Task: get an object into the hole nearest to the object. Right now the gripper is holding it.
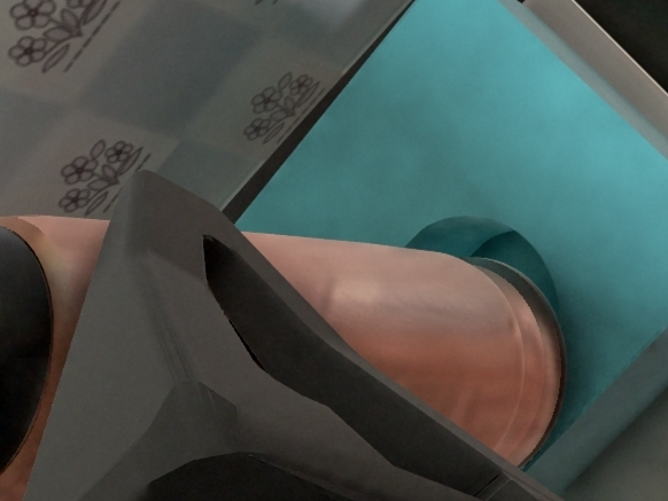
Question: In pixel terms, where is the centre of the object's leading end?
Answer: (469, 369)
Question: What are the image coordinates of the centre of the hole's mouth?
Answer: (458, 324)
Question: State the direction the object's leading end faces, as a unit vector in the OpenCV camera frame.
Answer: [0.54, 0.17, 0.82]
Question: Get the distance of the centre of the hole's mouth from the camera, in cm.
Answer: 23.4 cm
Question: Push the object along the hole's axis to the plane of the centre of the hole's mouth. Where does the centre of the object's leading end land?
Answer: (489, 368)
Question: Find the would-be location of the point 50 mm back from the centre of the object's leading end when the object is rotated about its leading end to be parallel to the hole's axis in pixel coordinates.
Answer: (330, 375)
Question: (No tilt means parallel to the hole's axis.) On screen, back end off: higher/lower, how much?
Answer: Higher, 2°
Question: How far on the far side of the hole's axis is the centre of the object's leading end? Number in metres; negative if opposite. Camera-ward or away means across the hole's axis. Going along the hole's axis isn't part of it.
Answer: -0.0075
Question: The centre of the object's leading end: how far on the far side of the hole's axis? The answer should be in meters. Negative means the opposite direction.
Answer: -0.0075
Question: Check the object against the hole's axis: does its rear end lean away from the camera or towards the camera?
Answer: away
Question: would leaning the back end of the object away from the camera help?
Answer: no
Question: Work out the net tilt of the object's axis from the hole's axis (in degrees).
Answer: 4°
